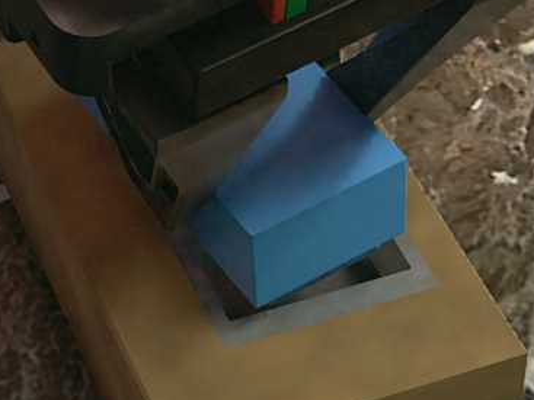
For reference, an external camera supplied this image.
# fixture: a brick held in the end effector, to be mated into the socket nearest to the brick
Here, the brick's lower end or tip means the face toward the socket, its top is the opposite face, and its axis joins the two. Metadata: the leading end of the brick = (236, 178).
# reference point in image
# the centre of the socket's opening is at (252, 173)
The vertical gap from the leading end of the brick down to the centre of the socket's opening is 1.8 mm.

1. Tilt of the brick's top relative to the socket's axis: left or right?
Left

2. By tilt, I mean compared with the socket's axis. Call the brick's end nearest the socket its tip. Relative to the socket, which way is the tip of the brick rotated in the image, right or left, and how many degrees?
Right, 2 degrees

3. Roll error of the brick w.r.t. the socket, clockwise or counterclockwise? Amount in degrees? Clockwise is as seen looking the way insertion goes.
11° counterclockwise

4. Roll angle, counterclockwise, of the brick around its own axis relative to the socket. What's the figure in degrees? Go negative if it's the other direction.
11

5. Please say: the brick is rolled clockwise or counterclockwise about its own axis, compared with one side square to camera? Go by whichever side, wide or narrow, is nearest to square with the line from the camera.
Counterclockwise

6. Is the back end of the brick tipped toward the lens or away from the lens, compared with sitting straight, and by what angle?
Toward the lens, 4°

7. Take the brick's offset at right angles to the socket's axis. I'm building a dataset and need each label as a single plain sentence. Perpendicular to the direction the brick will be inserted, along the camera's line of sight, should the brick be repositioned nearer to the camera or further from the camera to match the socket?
It should be repositioned further from the camera.

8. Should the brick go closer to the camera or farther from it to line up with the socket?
Farther
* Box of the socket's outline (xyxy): [104, 41, 412, 321]
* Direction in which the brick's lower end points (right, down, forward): [-0.02, 0.63, 0.78]
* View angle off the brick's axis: 43°
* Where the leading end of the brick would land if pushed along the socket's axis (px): (236, 185)
